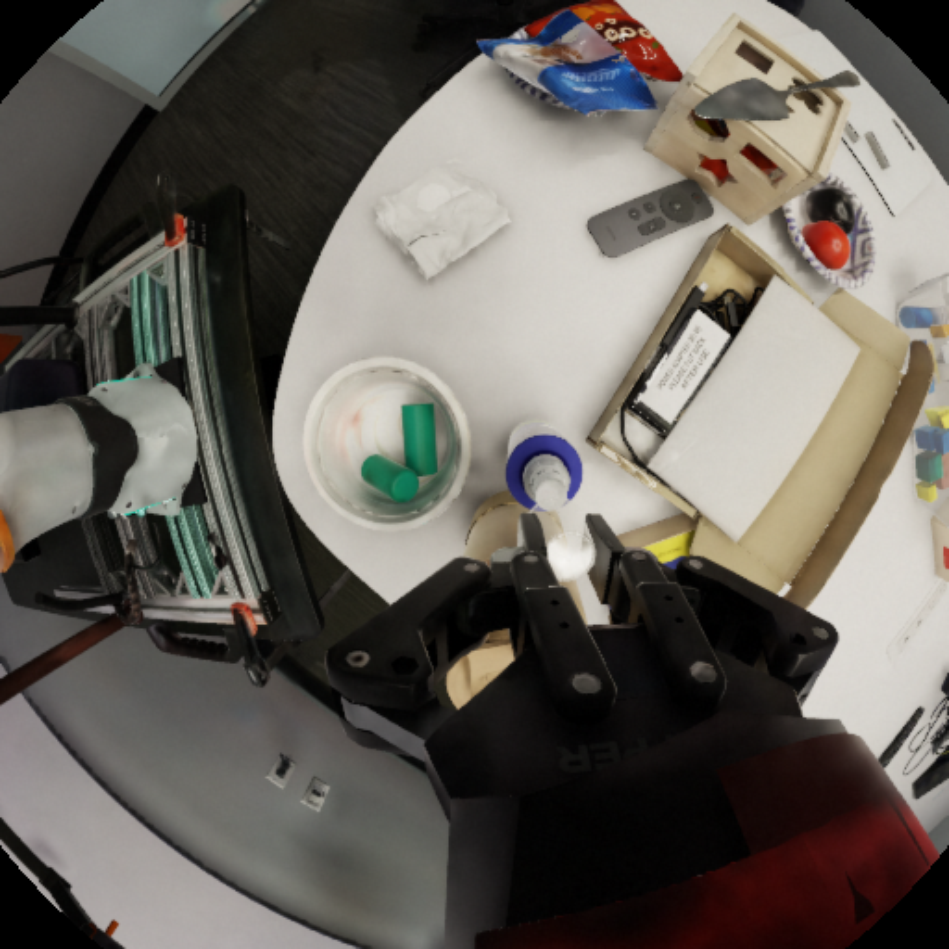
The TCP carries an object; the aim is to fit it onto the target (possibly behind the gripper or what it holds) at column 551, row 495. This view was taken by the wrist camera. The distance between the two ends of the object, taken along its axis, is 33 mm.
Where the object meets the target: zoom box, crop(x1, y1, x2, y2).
crop(470, 400, 660, 590)
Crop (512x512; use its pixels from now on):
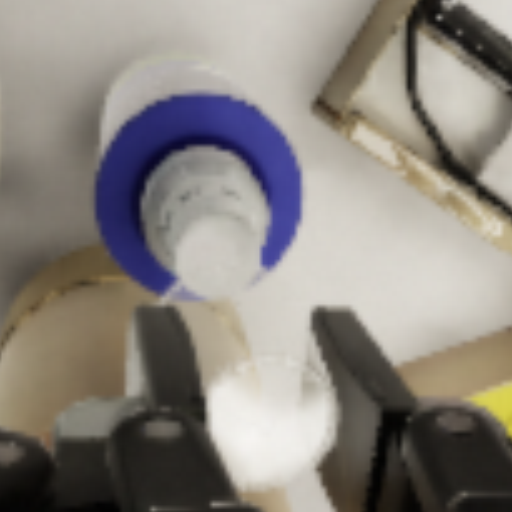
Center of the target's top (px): (217, 256)
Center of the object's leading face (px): (227, 341)
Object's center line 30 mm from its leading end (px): (261, 416)
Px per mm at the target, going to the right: 5.2
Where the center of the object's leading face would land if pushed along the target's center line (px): (212, 281)

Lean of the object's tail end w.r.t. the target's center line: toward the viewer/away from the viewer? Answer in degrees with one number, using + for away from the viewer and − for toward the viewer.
2

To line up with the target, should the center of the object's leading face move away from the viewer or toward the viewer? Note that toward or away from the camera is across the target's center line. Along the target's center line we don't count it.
Toward

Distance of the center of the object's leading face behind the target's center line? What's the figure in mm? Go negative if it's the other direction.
4

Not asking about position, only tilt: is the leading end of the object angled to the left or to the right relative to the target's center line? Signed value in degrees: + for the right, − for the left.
-4

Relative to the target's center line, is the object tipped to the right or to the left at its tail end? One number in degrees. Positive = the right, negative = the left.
4
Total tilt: 4 deg
